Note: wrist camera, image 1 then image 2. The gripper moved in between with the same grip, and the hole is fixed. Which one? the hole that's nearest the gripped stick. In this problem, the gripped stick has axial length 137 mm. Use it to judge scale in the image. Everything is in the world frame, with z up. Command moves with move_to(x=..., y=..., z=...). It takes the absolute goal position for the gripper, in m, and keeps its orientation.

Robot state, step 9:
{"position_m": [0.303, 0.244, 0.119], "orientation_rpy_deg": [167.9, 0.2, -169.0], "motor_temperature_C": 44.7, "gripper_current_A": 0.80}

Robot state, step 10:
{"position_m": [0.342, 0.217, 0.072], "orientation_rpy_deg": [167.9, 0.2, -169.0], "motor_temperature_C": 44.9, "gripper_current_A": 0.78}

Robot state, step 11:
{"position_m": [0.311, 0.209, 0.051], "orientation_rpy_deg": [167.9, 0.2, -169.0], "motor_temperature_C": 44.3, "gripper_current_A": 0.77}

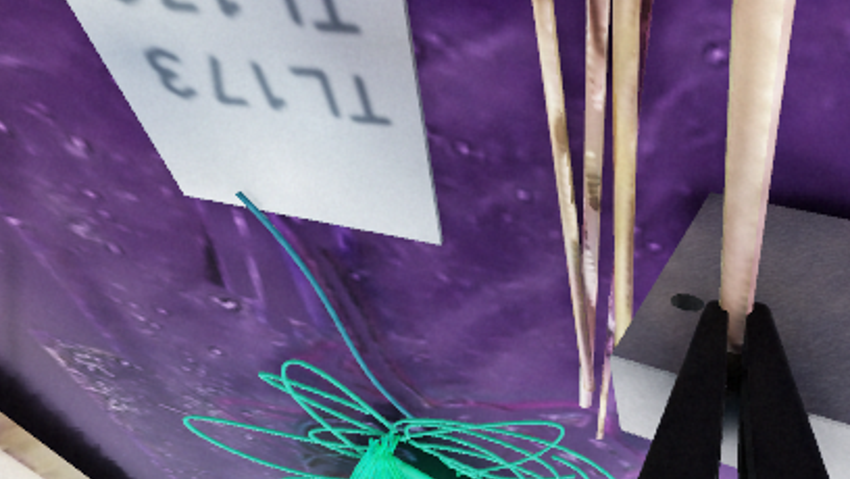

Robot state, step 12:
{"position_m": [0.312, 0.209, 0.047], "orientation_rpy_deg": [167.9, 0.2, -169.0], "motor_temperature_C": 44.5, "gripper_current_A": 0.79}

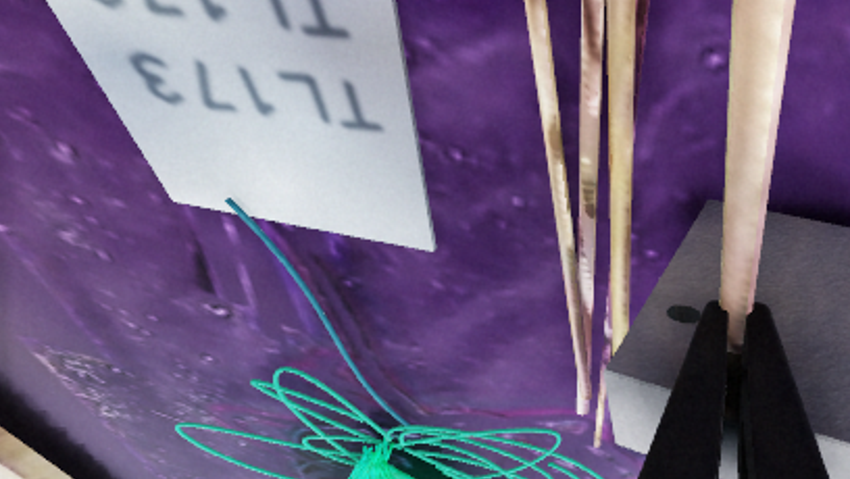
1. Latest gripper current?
0.79 A

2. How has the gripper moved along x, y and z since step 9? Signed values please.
[0.009, -0.035, -0.072]
